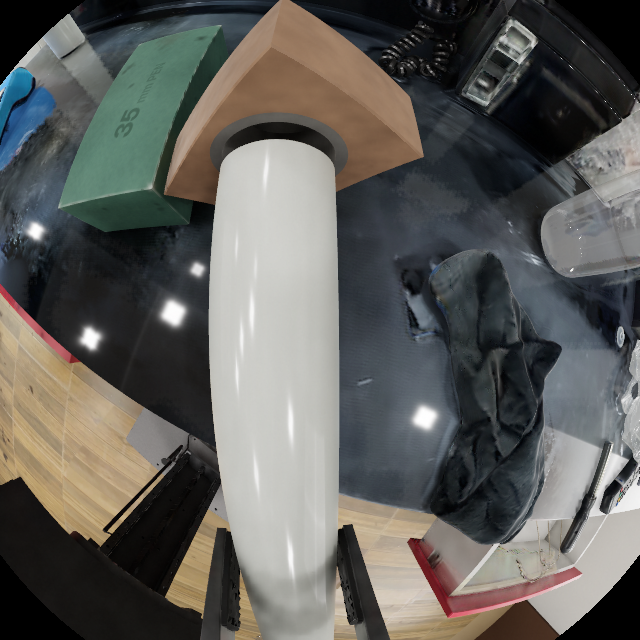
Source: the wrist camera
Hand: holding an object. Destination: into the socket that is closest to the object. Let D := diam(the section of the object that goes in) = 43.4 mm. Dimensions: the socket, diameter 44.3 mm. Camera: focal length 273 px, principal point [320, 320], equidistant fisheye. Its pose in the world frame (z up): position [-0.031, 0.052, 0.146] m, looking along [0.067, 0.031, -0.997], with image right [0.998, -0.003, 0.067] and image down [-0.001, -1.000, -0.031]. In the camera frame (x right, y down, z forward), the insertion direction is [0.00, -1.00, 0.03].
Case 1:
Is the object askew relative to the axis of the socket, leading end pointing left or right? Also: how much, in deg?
0 degrees
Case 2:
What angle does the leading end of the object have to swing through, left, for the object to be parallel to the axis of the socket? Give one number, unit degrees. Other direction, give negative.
0
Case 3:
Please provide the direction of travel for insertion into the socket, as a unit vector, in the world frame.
[0.00, 1.00, 0.00]
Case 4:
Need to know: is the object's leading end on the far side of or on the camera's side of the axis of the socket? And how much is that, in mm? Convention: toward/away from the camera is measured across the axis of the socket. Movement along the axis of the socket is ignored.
far side, 0.3 mm
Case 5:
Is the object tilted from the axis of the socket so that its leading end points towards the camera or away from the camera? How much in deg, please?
0 degrees
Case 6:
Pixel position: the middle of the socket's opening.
[278, 158]
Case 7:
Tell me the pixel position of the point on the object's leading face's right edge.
[333, 175]
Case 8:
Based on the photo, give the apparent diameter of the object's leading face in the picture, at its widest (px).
114 px
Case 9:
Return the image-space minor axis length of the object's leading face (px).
60 px
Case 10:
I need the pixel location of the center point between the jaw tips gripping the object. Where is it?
[286, 541]
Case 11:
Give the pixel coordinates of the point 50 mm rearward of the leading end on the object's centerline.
[273, 301]
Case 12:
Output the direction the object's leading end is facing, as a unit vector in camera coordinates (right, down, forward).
[-0.01, -1.00, 0.03]
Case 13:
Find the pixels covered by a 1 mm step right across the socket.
2.6
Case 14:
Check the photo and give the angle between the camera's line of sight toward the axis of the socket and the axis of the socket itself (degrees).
55 degrees
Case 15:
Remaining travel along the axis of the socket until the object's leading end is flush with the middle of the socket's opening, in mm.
6.3 mm
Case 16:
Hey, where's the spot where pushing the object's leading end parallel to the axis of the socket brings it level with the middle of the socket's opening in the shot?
[278, 159]
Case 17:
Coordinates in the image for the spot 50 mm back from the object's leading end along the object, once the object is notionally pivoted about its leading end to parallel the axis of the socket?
[272, 301]
